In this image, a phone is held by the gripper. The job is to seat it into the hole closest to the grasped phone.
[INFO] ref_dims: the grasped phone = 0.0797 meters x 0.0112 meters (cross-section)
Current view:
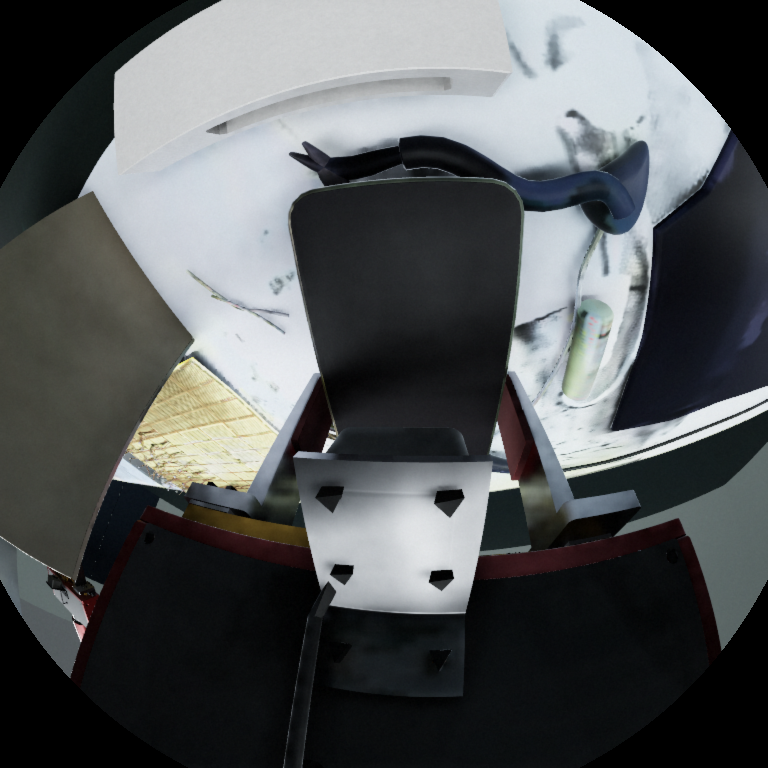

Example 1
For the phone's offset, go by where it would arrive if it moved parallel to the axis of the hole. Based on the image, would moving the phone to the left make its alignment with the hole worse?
No
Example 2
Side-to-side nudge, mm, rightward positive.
-23.2 mm
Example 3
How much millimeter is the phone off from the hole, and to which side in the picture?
23.2 mm to the right
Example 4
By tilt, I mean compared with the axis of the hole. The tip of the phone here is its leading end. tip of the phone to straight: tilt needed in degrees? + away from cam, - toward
+3°
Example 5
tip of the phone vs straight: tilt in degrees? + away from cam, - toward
-3°
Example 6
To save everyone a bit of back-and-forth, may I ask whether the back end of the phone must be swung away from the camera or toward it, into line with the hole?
Toward
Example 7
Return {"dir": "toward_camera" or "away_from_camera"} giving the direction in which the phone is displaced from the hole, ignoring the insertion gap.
{"dir": "away_from_camera"}
